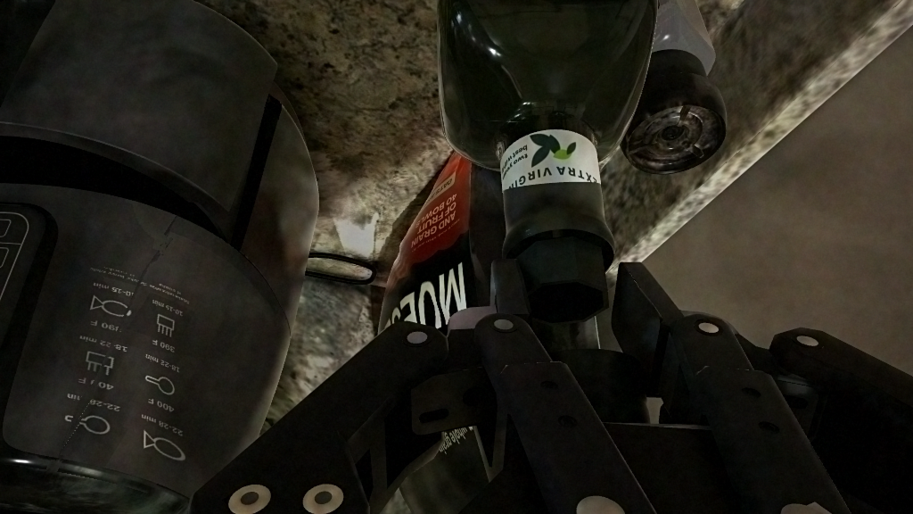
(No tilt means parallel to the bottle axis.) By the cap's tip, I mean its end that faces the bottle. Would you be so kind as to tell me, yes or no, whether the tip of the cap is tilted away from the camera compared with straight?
No

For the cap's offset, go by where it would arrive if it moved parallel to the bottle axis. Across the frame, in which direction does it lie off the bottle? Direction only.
right

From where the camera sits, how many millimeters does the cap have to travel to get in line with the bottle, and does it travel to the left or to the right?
1.8 mm, to the left
